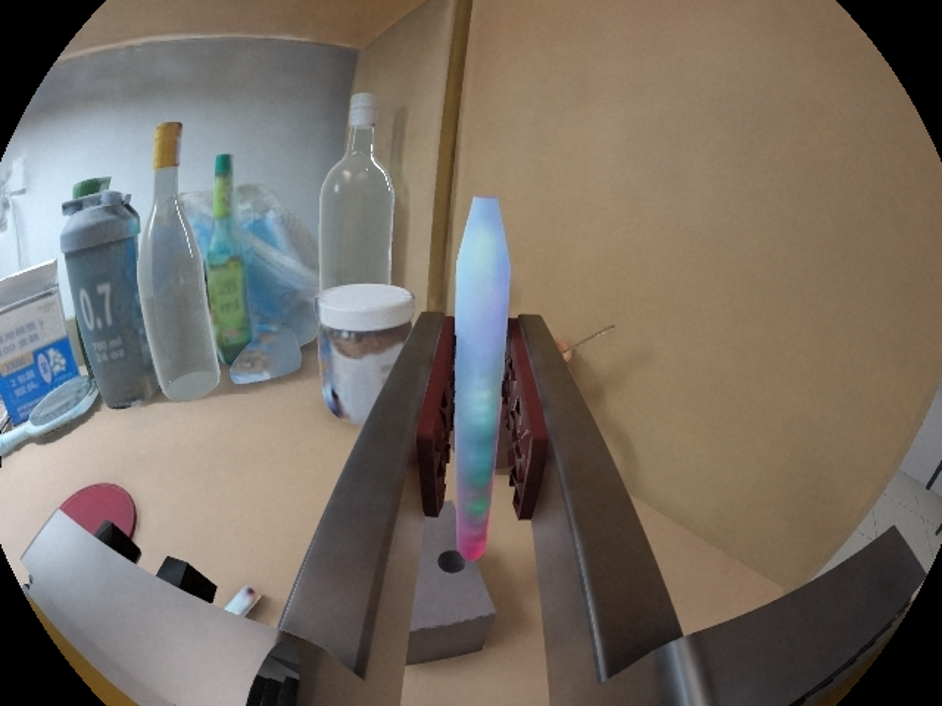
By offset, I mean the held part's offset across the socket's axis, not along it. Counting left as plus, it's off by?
-7 mm

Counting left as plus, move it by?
7 mm

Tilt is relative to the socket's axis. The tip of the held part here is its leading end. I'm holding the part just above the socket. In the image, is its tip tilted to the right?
Yes

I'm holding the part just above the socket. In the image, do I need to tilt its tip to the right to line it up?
No

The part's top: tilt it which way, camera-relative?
Away from the camera.
